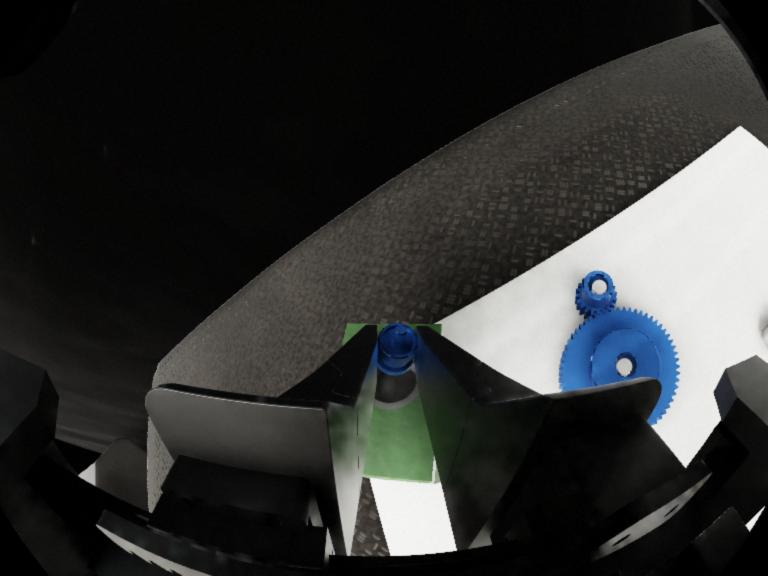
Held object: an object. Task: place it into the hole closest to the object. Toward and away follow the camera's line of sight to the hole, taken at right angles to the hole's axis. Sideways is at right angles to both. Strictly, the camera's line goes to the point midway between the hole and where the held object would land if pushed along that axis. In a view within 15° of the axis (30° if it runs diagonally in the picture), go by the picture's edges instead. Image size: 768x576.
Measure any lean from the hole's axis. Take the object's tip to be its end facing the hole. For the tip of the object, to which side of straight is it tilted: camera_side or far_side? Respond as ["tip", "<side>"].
["tip", "far_side"]

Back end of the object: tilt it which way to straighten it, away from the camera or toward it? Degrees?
Away from the camera, 8°

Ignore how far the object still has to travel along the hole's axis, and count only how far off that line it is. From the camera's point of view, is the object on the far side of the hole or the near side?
The far side

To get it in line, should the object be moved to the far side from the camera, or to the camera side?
To the camera side, 4.5 mm.

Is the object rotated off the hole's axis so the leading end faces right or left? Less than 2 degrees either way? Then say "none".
left

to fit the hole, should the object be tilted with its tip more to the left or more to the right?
right

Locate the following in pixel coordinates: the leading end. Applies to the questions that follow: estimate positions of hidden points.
(393, 357)

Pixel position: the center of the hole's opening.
(390, 377)

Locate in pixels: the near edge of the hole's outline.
(401, 400)

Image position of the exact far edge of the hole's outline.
(381, 355)

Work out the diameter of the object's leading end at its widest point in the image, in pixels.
39 px

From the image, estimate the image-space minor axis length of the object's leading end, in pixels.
35 px

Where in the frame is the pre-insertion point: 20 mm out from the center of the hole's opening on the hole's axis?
(380, 355)

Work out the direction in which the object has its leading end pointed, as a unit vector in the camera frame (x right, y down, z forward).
[-0.07, 0.59, 0.81]

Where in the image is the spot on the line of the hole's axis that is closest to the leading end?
(388, 372)

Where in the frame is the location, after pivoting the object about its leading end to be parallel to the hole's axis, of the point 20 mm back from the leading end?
(383, 331)
